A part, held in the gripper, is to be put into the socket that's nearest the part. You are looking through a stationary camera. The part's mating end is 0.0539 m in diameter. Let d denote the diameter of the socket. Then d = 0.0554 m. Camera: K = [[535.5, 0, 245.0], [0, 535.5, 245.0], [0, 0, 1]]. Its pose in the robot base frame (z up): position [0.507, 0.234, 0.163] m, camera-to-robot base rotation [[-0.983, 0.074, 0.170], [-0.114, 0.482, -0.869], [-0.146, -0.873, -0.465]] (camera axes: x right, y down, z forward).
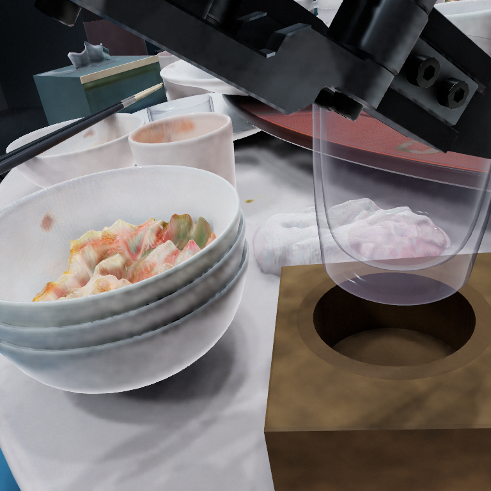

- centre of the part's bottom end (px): [394, 262]
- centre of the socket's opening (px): [391, 313]
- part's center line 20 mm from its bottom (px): [398, 210]
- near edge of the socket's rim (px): [392, 366]
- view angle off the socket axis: 54°
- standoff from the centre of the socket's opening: 20.0 mm
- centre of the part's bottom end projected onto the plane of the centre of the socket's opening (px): [395, 309]
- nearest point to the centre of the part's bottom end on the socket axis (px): [389, 265]
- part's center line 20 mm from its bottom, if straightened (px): [393, 209]
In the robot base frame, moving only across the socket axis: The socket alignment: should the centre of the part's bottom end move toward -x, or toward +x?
+x
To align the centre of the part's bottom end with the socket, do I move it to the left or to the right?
left
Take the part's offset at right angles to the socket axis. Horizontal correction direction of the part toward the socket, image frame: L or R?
L
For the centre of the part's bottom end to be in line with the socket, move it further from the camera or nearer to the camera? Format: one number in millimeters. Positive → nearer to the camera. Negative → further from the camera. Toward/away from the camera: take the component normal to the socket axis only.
2.3
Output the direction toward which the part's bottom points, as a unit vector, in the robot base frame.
[0.08, -0.07, -0.99]
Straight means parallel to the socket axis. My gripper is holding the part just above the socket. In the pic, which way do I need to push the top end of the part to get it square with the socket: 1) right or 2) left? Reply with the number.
2
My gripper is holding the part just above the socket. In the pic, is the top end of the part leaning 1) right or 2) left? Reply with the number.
1
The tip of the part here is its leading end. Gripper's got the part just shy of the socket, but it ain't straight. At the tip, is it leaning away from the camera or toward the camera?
Away
